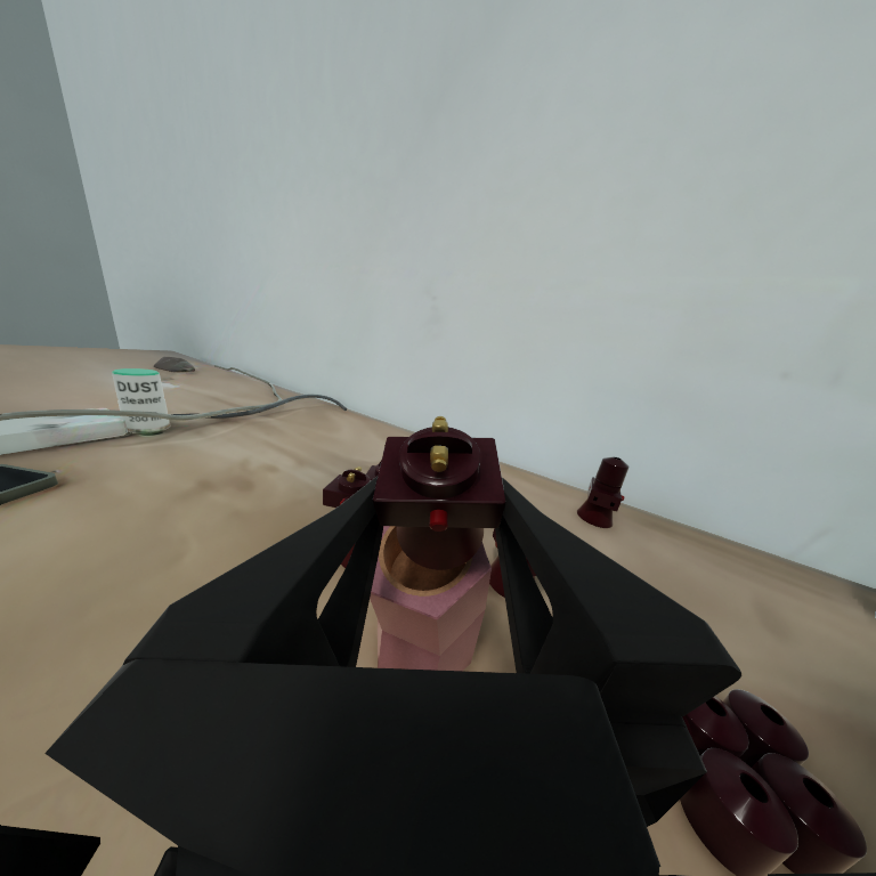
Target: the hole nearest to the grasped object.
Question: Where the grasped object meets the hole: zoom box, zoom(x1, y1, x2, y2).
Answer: zoom(280, 400, 550, 670)
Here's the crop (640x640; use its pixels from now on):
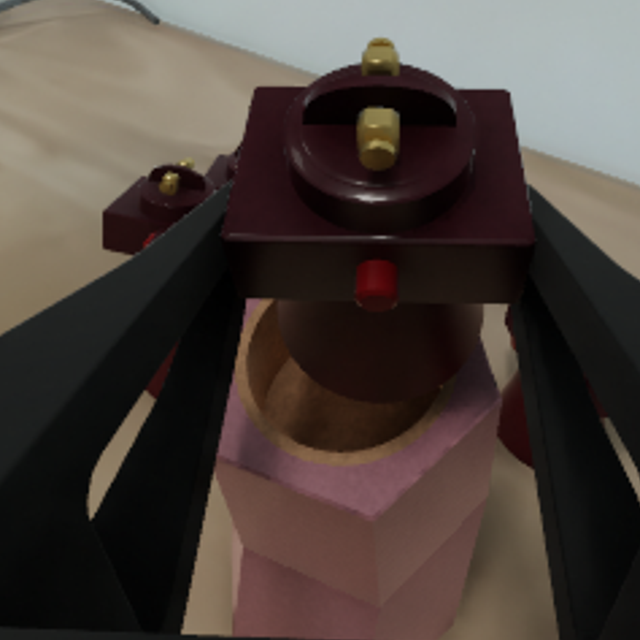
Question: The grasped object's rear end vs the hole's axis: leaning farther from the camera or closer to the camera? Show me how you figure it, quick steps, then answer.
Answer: If it were straight, the grasped object would be seen about 36° from end-on
It's seen about 29° from end-on
Its rear end leans 36 - 29 = 7° closer to the camera, so its leading end points farther from the camera
So: closer
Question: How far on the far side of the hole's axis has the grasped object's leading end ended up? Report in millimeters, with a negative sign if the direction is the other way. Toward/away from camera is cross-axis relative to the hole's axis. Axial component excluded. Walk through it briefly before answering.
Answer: Leading end at [380, 297], hole at [347, 348]
Gap along the axis ≈ 14.0 mm
Pushed straight in, it lands at [382, 336]
Its miss has a component of 9.2 px farther from the camera
Scale that way ≈ 3.99 px/mm
Offset = 9.2 / 3.99 = 2.3 mm
So: 2.3
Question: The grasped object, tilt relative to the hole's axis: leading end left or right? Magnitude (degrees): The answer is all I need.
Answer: 1° left
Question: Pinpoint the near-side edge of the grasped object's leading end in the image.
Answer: [390, 404]
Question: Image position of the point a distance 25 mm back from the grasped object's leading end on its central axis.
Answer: [380, 231]
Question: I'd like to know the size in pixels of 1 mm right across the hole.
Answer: 4.5
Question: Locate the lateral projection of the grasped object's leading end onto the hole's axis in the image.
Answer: [343, 310]
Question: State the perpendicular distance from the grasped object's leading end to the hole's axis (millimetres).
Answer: 8.4
